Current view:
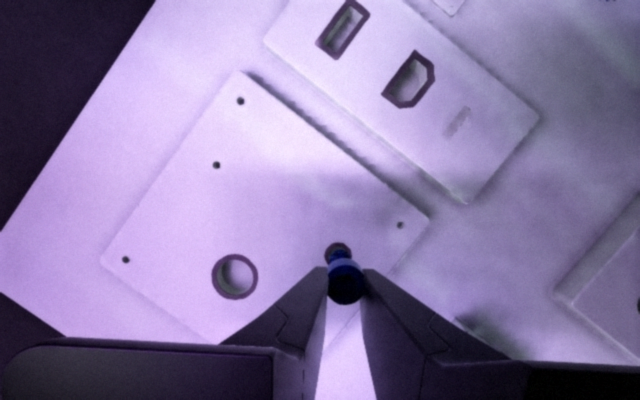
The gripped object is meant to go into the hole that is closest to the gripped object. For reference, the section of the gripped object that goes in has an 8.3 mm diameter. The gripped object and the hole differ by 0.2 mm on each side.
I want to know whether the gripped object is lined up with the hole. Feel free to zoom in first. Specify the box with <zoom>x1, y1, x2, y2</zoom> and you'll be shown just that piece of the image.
<zoom>300, 210, 400, 310</zoom>
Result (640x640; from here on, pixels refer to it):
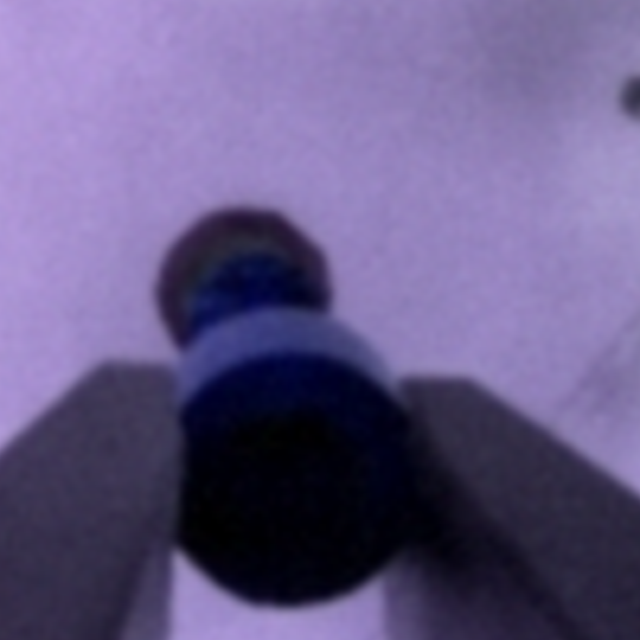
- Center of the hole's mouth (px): (244, 295)
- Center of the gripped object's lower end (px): (258, 315)
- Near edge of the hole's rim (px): (232, 236)
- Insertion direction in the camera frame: [0.00, -0.11, 0.99]
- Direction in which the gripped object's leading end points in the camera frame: [0.01, -0.10, 0.99]
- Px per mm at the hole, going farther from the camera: 13.5
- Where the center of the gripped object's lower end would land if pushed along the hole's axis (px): (239, 231)
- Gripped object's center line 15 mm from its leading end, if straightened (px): (275, 397)
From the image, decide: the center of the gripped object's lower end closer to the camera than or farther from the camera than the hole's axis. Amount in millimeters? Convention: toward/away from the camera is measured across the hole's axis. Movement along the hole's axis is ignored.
4.7 mm closer
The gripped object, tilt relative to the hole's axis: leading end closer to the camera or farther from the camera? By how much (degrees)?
1° farther
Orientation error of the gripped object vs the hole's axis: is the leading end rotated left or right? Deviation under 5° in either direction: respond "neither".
neither
